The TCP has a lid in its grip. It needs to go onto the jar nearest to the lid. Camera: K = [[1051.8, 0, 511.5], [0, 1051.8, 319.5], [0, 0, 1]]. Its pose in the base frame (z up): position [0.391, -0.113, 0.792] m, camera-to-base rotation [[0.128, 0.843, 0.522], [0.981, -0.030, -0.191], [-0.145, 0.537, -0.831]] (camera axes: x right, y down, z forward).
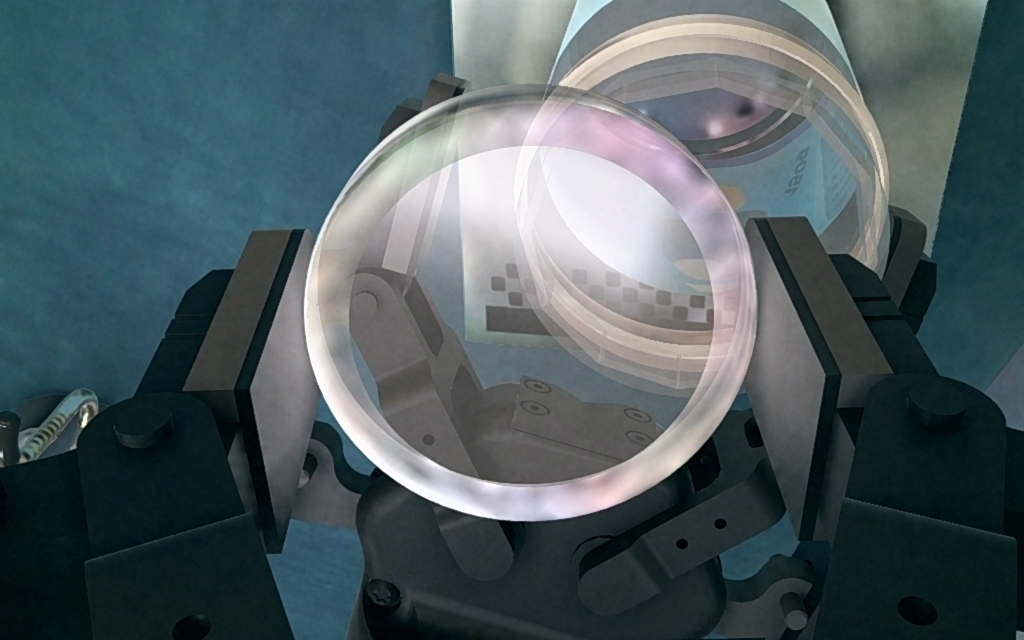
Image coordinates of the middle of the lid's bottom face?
x=529, y=298

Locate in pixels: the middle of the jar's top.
x=695, y=243

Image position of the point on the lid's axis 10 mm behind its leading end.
x=532, y=325

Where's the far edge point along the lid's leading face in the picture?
x=517, y=484

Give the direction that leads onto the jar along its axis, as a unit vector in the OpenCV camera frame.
[0.15, -0.54, 0.83]

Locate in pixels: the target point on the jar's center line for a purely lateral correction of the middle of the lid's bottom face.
x=695, y=299

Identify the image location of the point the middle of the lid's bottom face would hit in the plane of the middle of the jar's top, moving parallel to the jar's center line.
x=543, y=243

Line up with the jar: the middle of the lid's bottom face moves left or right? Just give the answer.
Right

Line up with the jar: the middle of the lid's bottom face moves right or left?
Right

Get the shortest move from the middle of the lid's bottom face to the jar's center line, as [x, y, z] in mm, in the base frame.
[1.1, 21.4, 0.0]

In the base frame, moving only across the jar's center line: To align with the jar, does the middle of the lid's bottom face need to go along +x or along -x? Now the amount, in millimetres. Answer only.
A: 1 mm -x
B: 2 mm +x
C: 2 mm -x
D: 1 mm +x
D

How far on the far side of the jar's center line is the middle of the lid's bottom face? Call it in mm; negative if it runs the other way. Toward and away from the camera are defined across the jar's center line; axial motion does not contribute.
+3

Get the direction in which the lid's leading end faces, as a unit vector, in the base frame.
[0.19, -0.18, -0.96]

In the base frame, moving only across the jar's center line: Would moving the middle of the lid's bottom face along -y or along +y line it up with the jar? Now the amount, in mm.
+y, 21 mm

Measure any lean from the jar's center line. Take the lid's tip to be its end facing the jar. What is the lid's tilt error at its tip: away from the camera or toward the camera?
The tip is off by 12.8° away from the camera.

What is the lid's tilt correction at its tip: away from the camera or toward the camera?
The tip needs 12.8° toward the camera.

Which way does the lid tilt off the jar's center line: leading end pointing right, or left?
Left

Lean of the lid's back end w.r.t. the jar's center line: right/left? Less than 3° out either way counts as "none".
Right

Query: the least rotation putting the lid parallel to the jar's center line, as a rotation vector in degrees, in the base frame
[11, 11, 0]

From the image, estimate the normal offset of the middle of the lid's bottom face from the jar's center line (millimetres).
21 mm
